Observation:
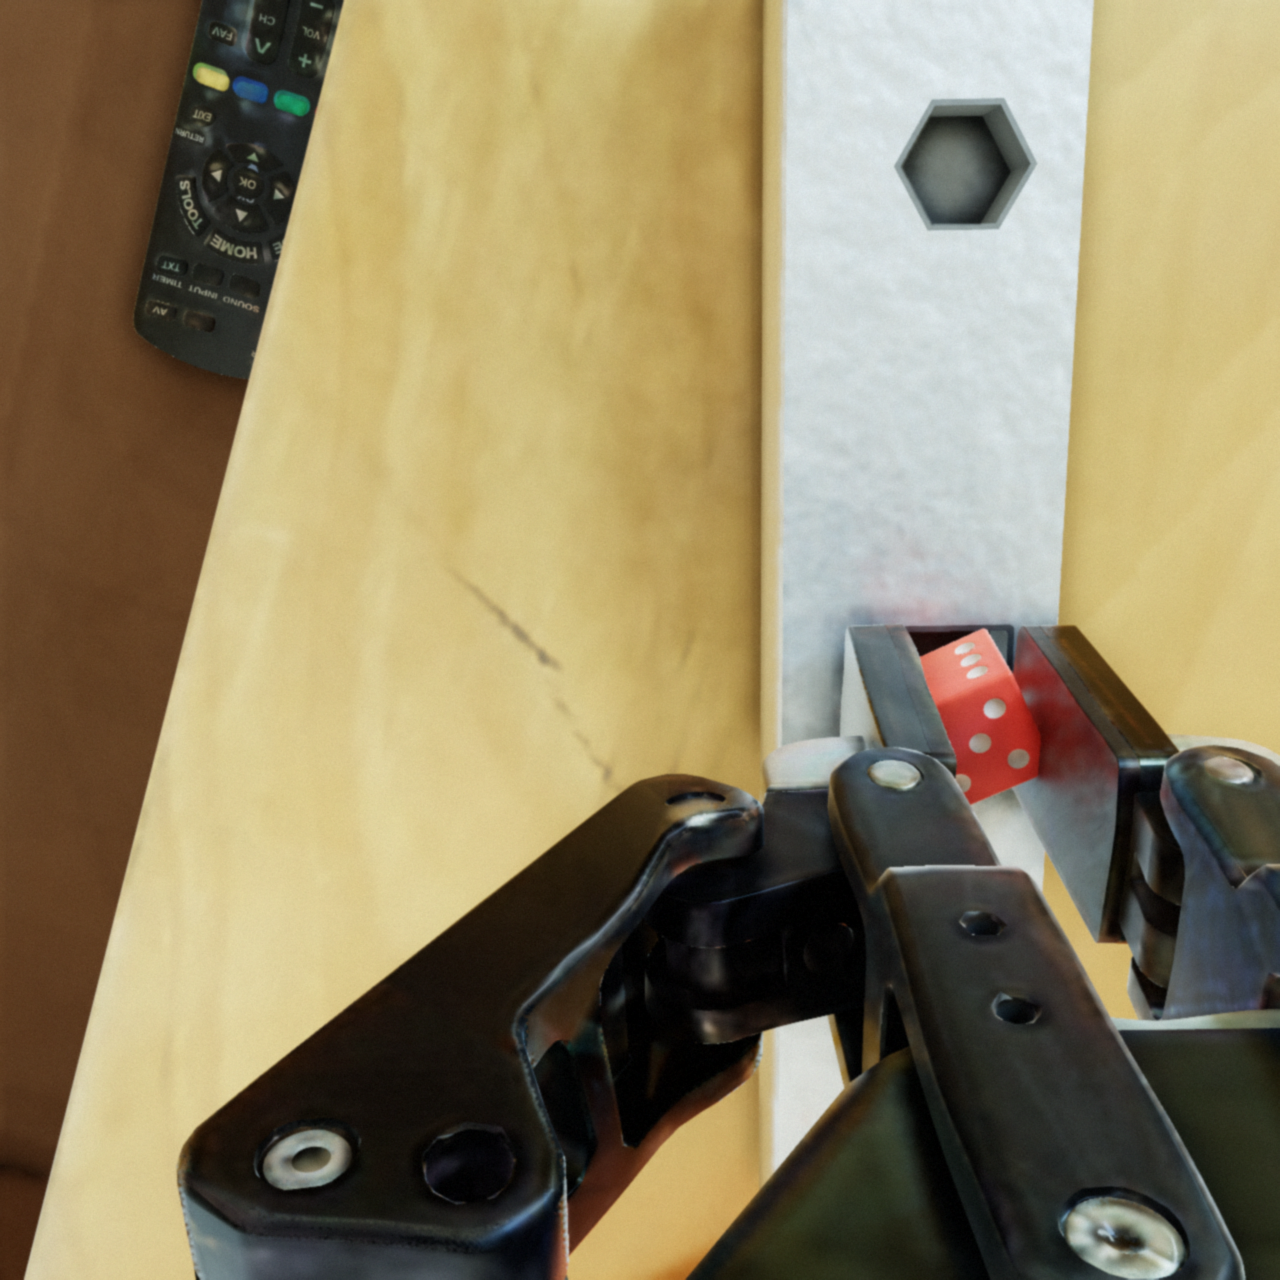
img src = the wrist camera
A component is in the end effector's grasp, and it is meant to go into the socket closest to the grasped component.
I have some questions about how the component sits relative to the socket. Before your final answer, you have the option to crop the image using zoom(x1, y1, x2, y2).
zoom(800, 600, 1060, 860)
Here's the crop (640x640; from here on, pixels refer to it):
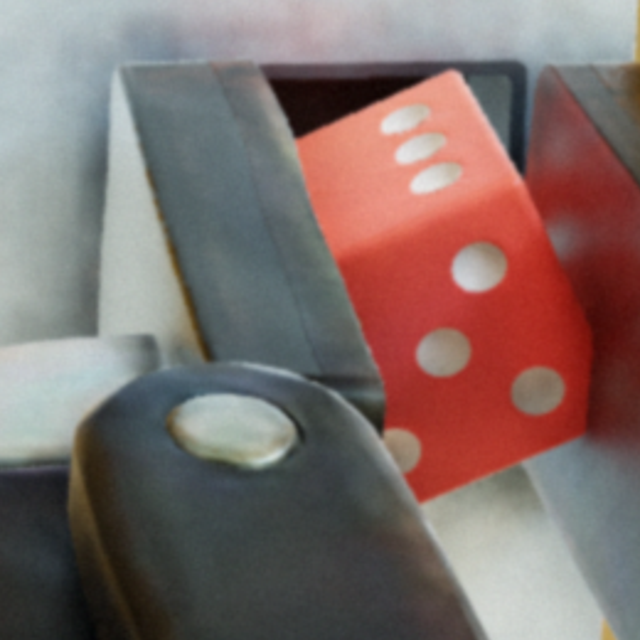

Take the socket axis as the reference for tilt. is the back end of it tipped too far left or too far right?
left

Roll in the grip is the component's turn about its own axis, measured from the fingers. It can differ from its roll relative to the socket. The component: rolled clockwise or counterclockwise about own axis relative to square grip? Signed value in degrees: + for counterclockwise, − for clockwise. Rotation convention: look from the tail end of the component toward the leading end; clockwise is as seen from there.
+26

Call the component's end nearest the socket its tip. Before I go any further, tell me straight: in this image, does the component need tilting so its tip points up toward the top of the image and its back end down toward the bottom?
No

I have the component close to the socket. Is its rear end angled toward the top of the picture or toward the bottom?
Bottom

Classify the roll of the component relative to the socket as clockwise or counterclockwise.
counterclockwise

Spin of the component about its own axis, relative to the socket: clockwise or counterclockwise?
counterclockwise

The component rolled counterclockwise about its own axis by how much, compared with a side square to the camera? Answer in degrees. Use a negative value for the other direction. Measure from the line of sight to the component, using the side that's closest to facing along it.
+1

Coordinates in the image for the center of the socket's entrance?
(358, 219)

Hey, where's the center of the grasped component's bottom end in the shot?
(379, 236)

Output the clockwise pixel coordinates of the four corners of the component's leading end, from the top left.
(195, 181), (455, 63), (560, 290), (305, 401)

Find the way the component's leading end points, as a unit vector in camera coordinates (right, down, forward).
[0.03, -0.38, 0.93]

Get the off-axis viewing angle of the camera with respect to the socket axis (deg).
20 degrees

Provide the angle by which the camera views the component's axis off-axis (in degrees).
27 degrees

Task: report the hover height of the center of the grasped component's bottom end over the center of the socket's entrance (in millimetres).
3 mm

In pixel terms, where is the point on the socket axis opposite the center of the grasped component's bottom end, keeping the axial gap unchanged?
(372, 235)

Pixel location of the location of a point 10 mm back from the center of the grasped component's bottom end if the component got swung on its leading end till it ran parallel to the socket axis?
(426, 292)

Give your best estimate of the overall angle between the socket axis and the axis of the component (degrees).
9 degrees
